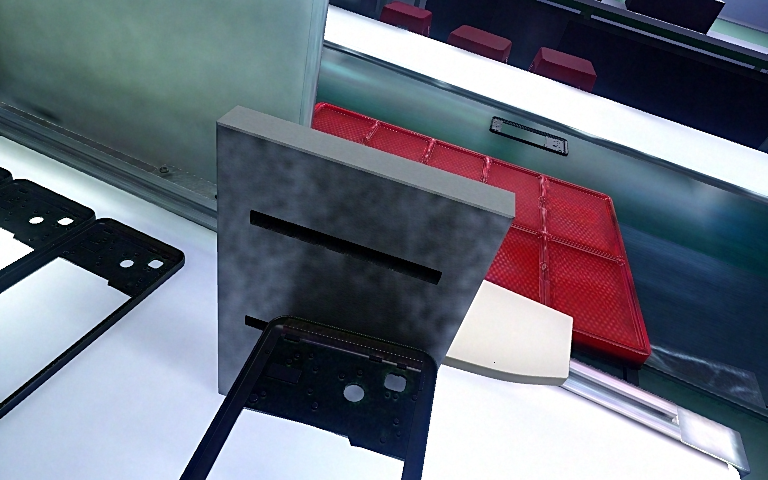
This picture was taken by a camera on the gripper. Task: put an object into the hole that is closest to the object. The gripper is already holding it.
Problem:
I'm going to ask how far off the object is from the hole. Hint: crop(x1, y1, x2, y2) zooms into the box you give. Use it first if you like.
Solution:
crop(110, 50, 540, 480)
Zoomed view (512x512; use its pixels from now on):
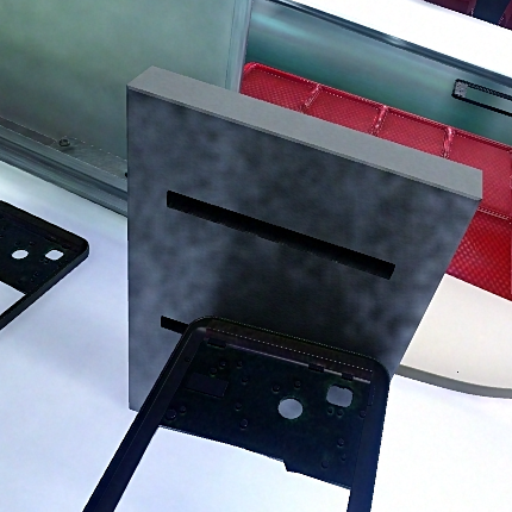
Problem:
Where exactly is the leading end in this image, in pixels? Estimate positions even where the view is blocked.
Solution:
(292, 340)
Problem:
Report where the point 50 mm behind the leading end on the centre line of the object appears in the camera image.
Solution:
(251, 456)
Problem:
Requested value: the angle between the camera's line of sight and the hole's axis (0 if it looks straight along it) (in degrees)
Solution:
53.1°
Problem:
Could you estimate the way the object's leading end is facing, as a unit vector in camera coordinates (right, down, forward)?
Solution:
[0.21, -0.58, 0.78]
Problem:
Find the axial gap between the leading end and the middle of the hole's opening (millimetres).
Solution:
0 mm
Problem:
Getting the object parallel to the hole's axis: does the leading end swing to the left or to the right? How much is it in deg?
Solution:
Right, 0.7°
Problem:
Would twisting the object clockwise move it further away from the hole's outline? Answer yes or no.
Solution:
No
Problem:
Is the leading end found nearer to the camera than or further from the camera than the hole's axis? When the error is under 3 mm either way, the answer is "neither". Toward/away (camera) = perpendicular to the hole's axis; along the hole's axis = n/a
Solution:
Nearer
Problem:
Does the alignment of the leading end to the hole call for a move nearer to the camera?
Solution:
No
